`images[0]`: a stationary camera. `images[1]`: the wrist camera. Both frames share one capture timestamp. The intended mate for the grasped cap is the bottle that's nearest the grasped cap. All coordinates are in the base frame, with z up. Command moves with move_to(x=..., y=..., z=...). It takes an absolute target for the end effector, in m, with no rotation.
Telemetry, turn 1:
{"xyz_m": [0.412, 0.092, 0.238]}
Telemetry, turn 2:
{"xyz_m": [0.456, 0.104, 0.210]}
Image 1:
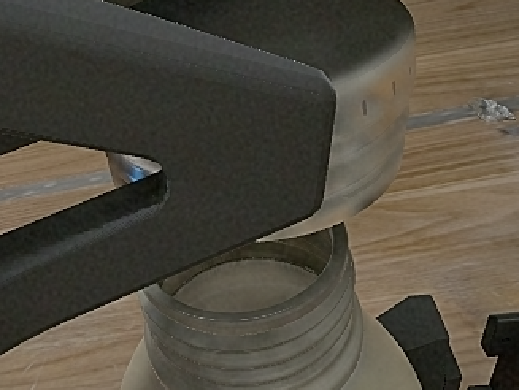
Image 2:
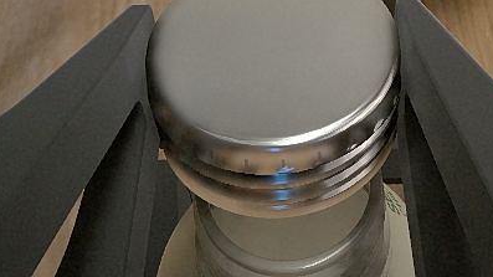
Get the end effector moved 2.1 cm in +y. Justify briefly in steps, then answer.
Now at [0.456, 0.104, 0.210]
Move by [0.000, 0.021, 0.000]
x: 0.456 + 0.000 = 0.456
y: 0.104 + 0.021 = 0.125
z: 0.210 + 0.000 = 0.210
Answer: move_to(x=0.456, y=0.125, z=0.210)
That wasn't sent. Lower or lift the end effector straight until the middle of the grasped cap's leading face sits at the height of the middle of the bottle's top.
move_to(x=0.456, y=0.104, z=0.194)
